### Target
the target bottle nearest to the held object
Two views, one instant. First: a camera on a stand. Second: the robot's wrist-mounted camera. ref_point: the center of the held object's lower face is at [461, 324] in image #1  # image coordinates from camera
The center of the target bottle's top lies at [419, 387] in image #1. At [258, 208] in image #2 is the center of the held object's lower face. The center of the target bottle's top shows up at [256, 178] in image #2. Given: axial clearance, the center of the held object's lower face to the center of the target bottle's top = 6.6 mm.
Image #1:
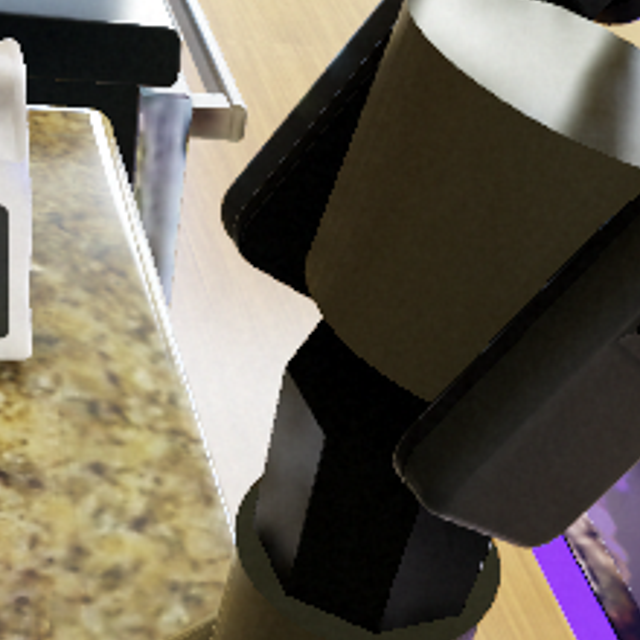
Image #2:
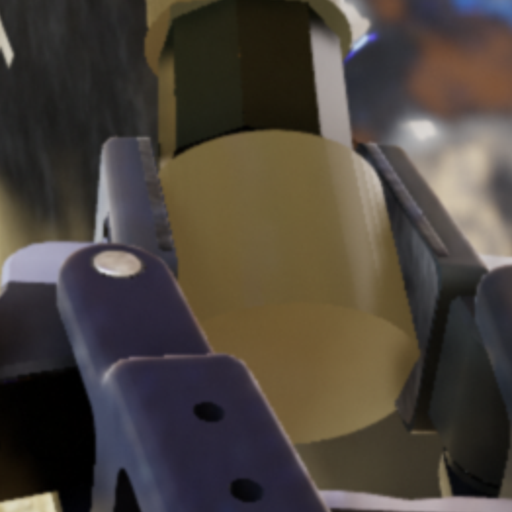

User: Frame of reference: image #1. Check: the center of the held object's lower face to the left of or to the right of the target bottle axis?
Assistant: Right
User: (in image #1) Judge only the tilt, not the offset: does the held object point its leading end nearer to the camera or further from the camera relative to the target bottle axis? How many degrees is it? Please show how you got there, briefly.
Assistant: If it were straight, the held object would be seen about 57° from end-on
It's seen about 62° from end-on
Its back end leans 62 - 57 = 5° further from the camera, so its leading end points nearer to the camera
Answer: Nearer, 5°
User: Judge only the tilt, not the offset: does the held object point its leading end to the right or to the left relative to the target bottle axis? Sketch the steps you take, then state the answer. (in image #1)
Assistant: Leading end at [461, 324]
20 mm back along its center line: [556, 135]
If it were straight, that would be at [525, 131]
The difference has a component of 30.8 px to the right
At about 11.81 px/mm, that's 30.8 / 11.81 = 2.6 mm
Its back end leans asin(2.6 / 20) = 7° that way, so its leading end points to the left
Answer: Left
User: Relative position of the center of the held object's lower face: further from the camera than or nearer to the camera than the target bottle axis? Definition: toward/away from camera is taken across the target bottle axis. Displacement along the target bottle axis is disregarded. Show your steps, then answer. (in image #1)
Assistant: Image #1: leading end at [461, 324], target bottle at [419, 387]
Image #2: leading end at [258, 208], target bottle at [256, 178]
Let g be the gap along the axis, d the offset away from image #1's camera, and s the offset to the right in image #1
s ≈ 2.0 mm
In image #1 it looks 6.9 mm out along the axis: 0.8 g + 0.6 d - 0.01 s = 6.9
In image #2 it looks 3.9 mm out along the axis: 0.86 g - 0.42 d - 0.29 s = 3.9
Solving: g = 6.6 mm, d = 2.8 mm
Answer: Further
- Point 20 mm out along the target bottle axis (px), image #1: [475, 208]
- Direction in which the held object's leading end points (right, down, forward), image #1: [-0.37, 0.69, 0.63]
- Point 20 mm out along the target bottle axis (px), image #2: [264, 313]
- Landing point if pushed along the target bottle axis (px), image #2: [255, 165]
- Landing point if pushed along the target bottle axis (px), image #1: [444, 377]
